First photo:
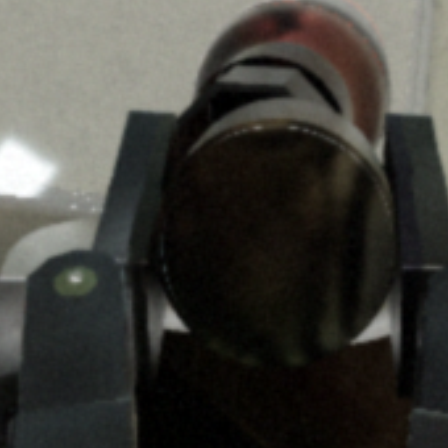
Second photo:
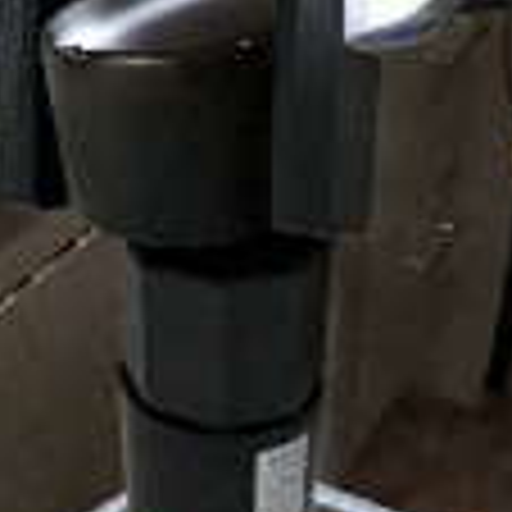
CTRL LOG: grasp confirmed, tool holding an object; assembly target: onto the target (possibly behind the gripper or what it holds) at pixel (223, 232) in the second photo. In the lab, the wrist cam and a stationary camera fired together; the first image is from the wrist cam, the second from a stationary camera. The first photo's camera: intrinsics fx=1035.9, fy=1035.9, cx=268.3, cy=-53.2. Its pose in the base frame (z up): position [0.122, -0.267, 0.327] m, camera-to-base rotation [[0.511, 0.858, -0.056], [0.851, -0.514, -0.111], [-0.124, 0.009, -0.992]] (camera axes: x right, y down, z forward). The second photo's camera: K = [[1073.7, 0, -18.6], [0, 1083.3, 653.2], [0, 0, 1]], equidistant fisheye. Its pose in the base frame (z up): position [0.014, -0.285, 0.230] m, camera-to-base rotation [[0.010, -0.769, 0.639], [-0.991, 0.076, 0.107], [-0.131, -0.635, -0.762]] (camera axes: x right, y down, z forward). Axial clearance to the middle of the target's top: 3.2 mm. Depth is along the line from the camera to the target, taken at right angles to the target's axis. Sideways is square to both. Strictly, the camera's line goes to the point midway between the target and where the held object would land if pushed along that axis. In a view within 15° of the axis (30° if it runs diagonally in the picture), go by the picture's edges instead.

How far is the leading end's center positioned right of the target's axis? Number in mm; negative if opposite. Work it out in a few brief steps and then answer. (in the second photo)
Leading end at [195, 186], target at [223, 232]
Gap along the axis ≈ 3.2 mm
Pushed straight on, it lands at [195, 207]
Its miss has a component of 27.5 px left
Scale that way ≈ 7.38 px/mm
Offset = 27.5 / 7.38 = 3.7 mm
Final answer: -3.7
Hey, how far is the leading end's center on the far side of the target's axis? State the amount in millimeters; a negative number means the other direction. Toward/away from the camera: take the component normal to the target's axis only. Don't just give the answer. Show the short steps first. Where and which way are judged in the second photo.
The second photo: leading end at [195, 186], target at [223, 232]
The first photo: leading end at [282, 205], target at [246, 165]
Let g be the gap along the axis, d the offset away from the second photo's camera, and s the offset to the right in the second photo
s ≈ -3.7 mm
In the second photo it looks 6.4 mm out along the axis: 0.88 g + 0.48 d + 0.01 s = 6.4
In the first photo it looks 8.2 mm across the axis (right is positive): 0.82 d - 0.57 s = 8.2
Solving: g = 3.3 mm, d = 7.4 mm
Final answer: 7.4
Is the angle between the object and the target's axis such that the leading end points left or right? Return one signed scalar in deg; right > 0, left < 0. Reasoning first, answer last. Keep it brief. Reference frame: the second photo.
Leading end at [195, 186]
20 mm back along its center line: [176, 50]
If it were straight, that would be at [190, 49]
The difference has a component of 14.4 px left
At about 7.87 px/mm, that's 14.4 / 7.87 = 1.8 mm
Its rear end leans asin(1.8 / 20) = 5° that way, so its leading end points right
Final answer: 5
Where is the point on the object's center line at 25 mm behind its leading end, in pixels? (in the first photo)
[277, 245]
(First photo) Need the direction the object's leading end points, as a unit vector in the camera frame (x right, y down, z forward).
[0.04, 0.03, 1.00]
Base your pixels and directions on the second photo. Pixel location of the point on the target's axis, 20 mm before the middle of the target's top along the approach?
[221, 93]
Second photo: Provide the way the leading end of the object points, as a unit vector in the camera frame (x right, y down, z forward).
[0.22, 0.63, 0.75]
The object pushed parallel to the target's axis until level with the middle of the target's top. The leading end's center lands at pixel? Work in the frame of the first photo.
[285, 200]
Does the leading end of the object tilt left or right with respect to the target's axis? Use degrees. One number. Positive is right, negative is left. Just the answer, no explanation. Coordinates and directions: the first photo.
-3
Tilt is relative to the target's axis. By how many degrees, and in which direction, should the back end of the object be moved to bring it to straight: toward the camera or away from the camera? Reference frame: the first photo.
4°, away from the camera
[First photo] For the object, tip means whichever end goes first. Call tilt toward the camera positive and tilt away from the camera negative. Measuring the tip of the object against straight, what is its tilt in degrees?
-4°
